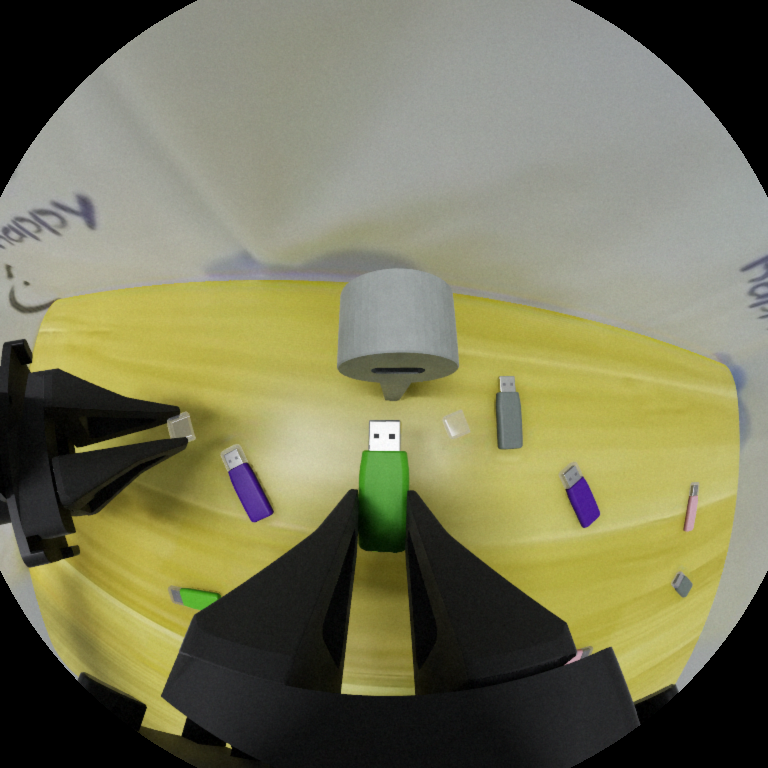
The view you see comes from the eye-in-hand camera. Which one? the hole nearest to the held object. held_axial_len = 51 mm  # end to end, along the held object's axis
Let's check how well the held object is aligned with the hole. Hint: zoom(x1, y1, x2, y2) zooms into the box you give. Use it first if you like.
zoom(230, 260, 540, 570)
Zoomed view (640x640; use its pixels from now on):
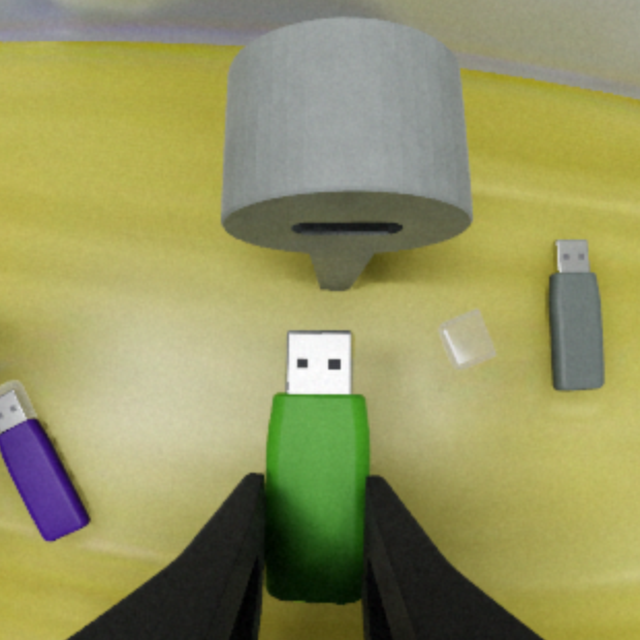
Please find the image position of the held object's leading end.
(320, 331)
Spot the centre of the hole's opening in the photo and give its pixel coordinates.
(347, 228)
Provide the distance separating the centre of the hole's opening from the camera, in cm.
11.5 cm
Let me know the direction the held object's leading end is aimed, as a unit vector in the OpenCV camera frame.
[0.02, -0.98, 0.21]
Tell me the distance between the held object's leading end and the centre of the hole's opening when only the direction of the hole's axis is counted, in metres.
0.019 m
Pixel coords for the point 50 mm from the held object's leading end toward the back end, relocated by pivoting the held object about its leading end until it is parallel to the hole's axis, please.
(321, 595)
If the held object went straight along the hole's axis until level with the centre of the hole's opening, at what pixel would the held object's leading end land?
(320, 229)
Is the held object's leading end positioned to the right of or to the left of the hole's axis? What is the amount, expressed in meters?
Left, 0.005 m
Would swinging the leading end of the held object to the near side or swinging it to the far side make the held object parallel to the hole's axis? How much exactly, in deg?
Near side, 0.2°
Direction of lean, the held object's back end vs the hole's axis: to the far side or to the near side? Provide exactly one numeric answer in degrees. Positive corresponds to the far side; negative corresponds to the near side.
-0.2
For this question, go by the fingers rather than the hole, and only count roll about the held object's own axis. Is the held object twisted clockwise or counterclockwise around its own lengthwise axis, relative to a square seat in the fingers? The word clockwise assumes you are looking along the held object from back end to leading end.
Counterclockwise
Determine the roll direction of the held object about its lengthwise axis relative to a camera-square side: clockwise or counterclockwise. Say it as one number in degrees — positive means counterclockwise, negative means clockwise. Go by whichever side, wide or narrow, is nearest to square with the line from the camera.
8.2
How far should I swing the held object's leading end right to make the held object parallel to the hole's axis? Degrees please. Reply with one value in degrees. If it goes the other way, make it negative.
-1.5
